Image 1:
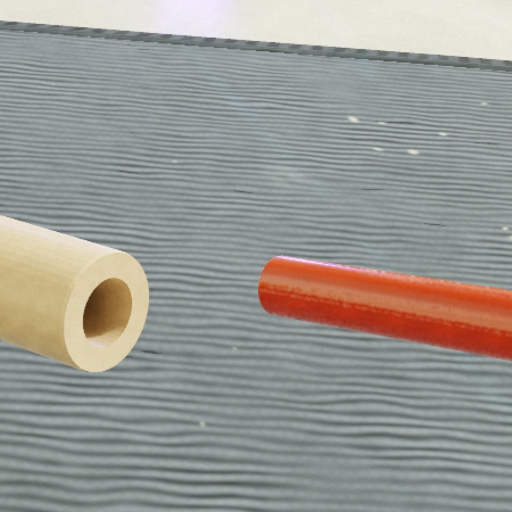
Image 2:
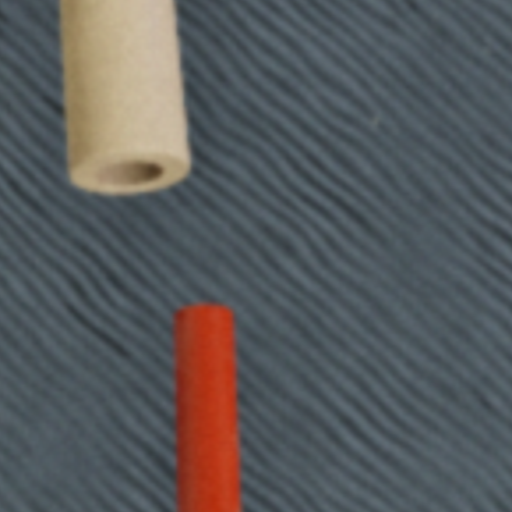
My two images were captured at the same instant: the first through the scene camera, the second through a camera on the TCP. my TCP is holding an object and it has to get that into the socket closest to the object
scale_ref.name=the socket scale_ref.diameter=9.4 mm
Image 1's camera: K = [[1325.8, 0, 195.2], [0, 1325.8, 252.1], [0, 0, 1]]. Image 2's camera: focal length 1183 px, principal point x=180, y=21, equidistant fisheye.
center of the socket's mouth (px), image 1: x=107, y=312
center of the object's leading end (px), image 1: x=277, y=285
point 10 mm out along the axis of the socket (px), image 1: x=165, y=332
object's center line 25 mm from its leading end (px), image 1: x=448, y=314
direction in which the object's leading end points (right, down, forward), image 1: [-0.71, -0.11, 0.70]
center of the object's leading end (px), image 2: x=203, y=314
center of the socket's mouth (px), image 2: x=129, y=173
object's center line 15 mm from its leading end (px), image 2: x=206, y=431
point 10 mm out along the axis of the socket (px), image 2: x=135, y=244
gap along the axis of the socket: 22 mm
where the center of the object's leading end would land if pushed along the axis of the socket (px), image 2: x=187, y=150
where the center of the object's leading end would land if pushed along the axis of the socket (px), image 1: x=145, y=247
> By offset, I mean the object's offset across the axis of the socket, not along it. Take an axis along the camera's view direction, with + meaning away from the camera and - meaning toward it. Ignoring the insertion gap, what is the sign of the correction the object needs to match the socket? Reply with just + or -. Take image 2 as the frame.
+
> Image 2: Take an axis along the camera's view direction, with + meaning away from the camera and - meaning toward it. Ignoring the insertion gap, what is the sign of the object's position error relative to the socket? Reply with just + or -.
-
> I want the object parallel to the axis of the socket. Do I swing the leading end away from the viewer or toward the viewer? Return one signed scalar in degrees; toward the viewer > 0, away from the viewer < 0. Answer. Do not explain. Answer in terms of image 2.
8
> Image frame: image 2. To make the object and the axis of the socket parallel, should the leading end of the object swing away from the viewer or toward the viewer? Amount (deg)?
toward, 8°
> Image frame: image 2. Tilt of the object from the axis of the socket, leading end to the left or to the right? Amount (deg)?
right, 4°
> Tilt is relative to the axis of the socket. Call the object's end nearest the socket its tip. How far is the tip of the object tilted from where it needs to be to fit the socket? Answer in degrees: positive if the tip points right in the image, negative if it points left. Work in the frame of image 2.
+4°
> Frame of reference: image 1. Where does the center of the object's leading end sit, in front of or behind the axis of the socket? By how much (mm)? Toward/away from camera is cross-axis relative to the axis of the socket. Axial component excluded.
behind, 3 mm
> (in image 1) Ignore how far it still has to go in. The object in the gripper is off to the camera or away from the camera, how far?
Away from the camera, 3 mm.
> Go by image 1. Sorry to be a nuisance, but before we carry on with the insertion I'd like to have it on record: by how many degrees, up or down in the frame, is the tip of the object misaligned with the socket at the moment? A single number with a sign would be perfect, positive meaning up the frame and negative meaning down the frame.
-5°
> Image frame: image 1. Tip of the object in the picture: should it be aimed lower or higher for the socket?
higher
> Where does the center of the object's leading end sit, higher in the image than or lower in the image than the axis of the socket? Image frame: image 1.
higher
